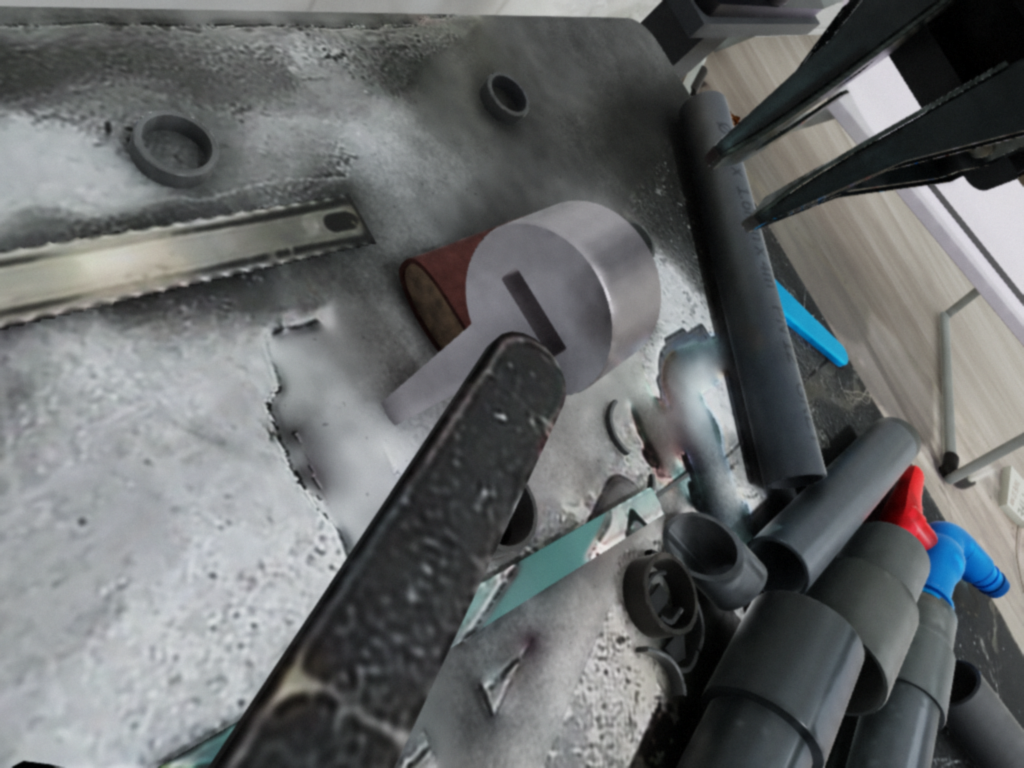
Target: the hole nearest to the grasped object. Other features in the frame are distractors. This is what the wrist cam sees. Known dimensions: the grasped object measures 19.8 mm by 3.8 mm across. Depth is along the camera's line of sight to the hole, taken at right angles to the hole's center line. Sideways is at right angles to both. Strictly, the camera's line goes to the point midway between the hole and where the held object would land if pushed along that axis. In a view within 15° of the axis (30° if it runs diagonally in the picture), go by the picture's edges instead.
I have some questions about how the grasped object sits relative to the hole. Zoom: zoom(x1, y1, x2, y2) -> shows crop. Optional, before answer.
zoom(150, 90, 710, 650)
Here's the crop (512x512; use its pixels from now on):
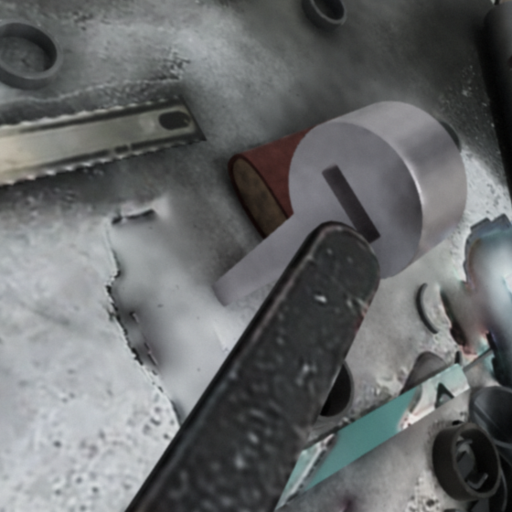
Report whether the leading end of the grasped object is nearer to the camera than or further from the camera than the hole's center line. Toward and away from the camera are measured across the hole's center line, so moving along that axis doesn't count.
Nearer
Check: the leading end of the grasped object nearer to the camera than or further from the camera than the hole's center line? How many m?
0.0036 m nearer
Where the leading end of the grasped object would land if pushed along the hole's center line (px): (375, 225)
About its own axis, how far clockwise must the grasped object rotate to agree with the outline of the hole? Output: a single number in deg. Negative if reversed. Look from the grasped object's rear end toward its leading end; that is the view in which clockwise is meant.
+3
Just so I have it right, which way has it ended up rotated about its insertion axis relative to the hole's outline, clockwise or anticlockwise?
Anticlockwise
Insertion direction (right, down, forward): [0.61, -0.39, 0.69]
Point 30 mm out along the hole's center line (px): (268, 249)
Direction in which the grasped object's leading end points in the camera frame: [0.34, -0.59, 0.73]
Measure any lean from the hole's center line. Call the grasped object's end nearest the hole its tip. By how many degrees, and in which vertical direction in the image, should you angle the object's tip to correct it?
18° down
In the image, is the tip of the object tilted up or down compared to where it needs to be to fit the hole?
up
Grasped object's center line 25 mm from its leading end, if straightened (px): (287, 280)
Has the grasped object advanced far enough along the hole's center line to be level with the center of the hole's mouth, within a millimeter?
No
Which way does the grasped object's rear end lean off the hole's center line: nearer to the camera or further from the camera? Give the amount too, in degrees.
8 deg nearer
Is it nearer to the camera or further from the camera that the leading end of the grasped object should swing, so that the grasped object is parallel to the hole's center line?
Nearer
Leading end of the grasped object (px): (356, 237)
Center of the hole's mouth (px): (350, 204)
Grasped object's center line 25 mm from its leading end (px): (319, 304)
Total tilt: 19 deg
